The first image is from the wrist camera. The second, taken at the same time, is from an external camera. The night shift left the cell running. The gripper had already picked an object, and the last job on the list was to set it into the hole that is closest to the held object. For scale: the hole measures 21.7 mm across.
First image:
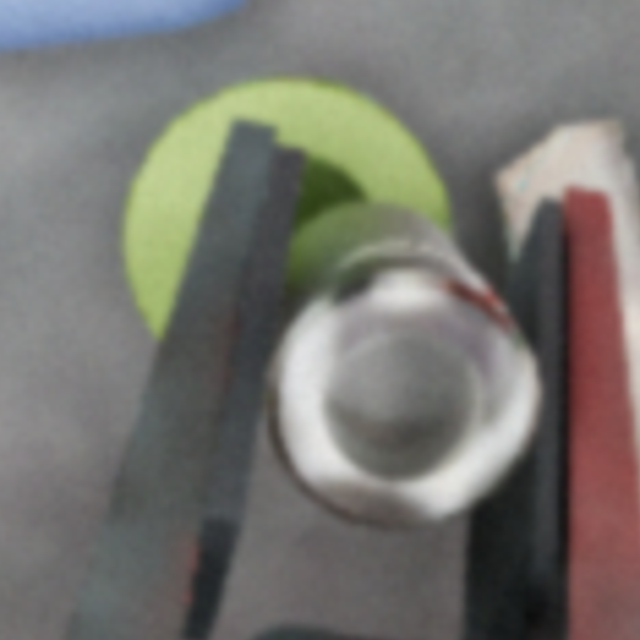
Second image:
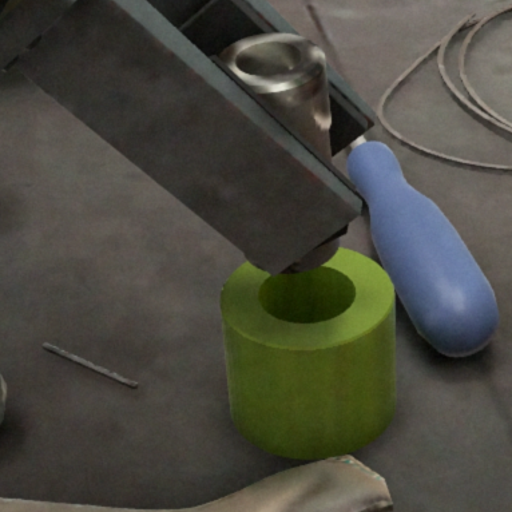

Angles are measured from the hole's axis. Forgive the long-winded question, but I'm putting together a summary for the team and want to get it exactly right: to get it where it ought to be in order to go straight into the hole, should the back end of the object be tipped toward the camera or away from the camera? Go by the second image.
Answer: Away
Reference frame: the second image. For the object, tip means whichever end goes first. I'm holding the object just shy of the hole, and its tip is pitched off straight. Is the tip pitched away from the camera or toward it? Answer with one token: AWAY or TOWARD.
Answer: AWAY
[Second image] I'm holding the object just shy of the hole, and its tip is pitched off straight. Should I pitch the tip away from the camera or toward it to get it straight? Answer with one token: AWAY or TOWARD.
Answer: TOWARD
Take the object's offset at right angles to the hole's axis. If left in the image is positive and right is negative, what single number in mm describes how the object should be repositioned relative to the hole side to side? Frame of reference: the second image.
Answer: -2.7 mm
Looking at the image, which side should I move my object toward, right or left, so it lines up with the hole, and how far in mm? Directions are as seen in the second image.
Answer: Right, 2.7 mm
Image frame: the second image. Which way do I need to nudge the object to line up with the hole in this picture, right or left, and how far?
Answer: Right, 2.7 mm
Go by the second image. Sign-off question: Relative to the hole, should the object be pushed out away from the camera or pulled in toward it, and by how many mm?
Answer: Out away from the camera, 9.2 mm
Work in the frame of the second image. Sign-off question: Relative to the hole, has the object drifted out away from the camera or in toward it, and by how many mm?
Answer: In toward the camera, 9.2 mm
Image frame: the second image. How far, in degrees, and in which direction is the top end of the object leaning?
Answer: 3° to the left
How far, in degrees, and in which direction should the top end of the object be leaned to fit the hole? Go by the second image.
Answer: 3° to the right
